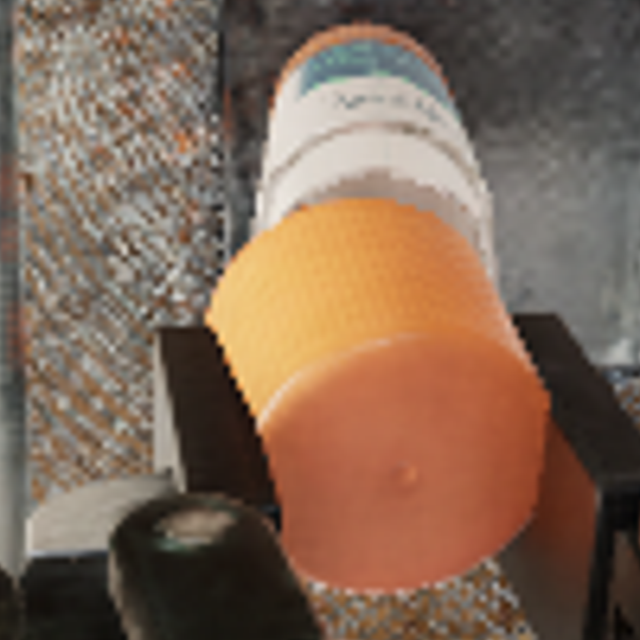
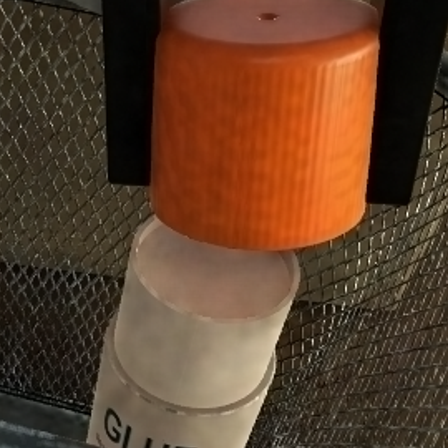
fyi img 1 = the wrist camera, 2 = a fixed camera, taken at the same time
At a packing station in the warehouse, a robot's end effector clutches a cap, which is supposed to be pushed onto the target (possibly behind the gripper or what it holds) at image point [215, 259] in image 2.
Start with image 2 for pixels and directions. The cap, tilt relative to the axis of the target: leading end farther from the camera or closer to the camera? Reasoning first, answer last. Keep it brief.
If it were straight, the cap would be seen about 50° from end-on
It's seen about 64° from end-on
Its rear end leans 64 - 50 = 14° farther from the camera, so its leading end points closer to the camera
Answer: closer
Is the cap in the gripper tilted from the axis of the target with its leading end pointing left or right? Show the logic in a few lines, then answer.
Leading end at (254, 201)
20 mm back along its center line: (265, 52)
If it were straight, that would be at (294, 73)
The difference has a component of 34.0 px left
At about 8.54 px/mm, that's 34.0 / 8.54 = 4.0 mm
Its rear end leans asin(4.0 / 20) = 12° that way, so its leading end points right
Answer: right
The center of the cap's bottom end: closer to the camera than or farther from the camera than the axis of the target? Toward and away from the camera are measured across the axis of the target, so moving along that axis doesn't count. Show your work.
Image 2: leading end at (254, 201), target at (215, 259)
Image 1: leading end at (350, 327), target at (378, 283)
Let g be the gap along the axis, d the offset away from image 2's camera, and s the offset to the right in image 2
s ≈ 2.9 mm
In image 2 it looks 8.9 mm out along the axis: 0.72 g + 0.69 d - 0.01 s = 8.9
In image 1 it looks 3.9 mm out along the axis: 0.26 g + 0.94 d - 0.2 s = 3.9
Solving: g = 10.7 mm, d = 1.8 mm
Answer: farther
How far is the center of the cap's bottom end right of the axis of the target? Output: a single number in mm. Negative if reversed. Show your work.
Leading end at (254, 201), target at (215, 259)
Gap along the axis ≈ 10.6 mm
Pushed straight on, it lands at (237, 257)
Its miss has a component of 20.6 px right
Scale that way ≈ 7.18 px/mm
Offset = 20.6 / 7.18 = 2.9 mm
Answer: 2.9
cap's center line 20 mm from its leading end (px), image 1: (392, 445)
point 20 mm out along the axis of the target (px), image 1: (384, 342)
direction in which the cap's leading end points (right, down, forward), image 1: [-0.08, -0.50, 0.86]
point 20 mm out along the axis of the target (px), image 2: (247, 147)
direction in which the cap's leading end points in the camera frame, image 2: [0.07, 0.84, 0.54]
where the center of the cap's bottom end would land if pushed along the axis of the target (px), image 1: (348, 297)
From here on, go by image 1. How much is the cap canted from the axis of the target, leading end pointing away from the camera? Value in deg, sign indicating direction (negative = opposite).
-15
